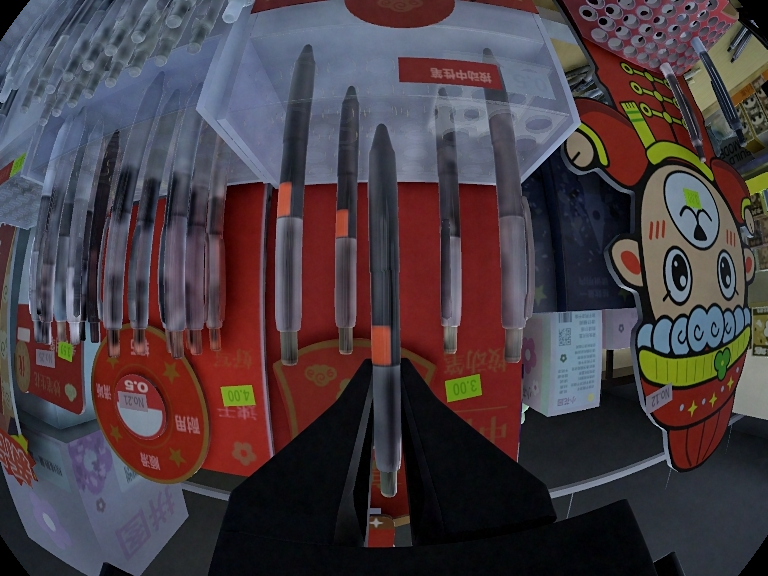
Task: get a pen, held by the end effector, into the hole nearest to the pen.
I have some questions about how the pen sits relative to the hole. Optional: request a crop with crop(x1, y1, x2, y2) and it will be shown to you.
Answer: crop(330, 80, 440, 190)
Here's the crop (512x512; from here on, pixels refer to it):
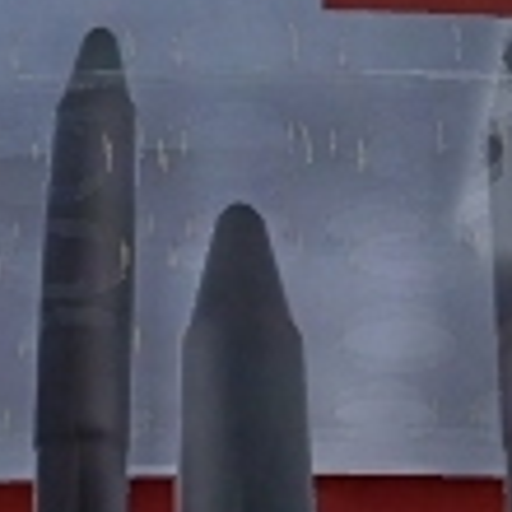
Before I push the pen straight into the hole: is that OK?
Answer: Not yet. Tilt the pen's back end 2.7 degrees closer to the camera, pivoting on its leading end. Then guide it straight in.
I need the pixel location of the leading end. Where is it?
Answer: (239, 209)
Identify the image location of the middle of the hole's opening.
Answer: (234, 158)
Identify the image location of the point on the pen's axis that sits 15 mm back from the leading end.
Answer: (242, 362)
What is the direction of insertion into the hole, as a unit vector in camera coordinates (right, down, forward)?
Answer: [-0.01, -1.00, 0.10]
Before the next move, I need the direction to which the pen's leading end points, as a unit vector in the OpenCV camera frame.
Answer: [-0.02, -1.00, 0.05]
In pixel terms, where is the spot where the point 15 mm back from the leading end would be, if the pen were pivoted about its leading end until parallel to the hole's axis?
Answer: (240, 358)
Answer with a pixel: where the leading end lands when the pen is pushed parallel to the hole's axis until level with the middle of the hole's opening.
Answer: (238, 151)
